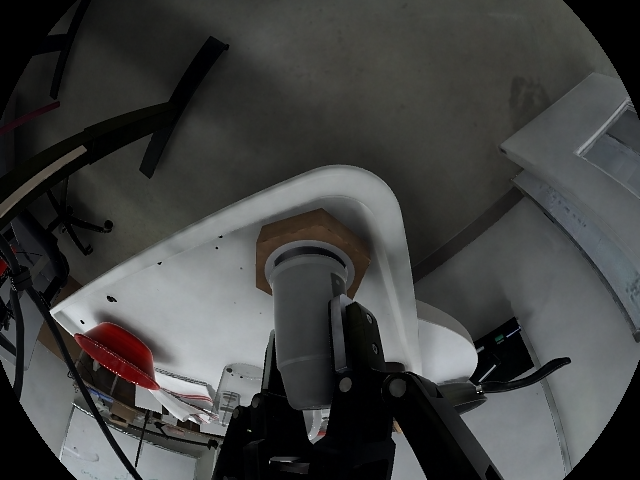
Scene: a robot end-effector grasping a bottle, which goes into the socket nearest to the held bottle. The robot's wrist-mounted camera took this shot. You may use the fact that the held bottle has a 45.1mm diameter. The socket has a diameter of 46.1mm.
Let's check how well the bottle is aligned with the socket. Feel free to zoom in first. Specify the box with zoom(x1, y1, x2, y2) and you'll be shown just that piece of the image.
zoom(170, 190, 400, 420)
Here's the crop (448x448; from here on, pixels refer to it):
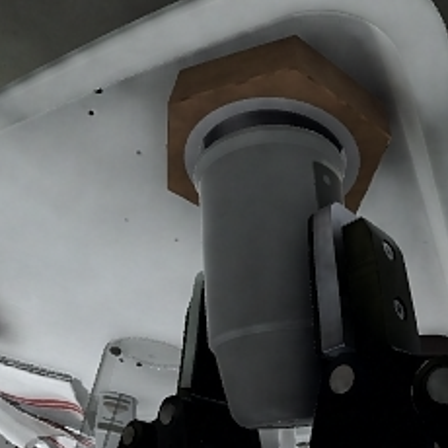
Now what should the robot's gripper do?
Tilt the bottle's tail end 7 deg left and 6 deg toward the camera, pivoting on its leading end. Move the bottle 1 mm right and 1 mm away from the camera. Then guide it straight in.
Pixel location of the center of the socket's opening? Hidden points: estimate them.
(271, 167)
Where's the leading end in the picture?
(269, 174)
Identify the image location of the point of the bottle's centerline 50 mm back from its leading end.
(285, 334)
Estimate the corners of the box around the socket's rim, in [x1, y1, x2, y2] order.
[197, 109, 346, 213]
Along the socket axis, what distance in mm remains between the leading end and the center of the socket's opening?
4 mm
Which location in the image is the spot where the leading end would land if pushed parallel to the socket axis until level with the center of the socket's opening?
(269, 165)
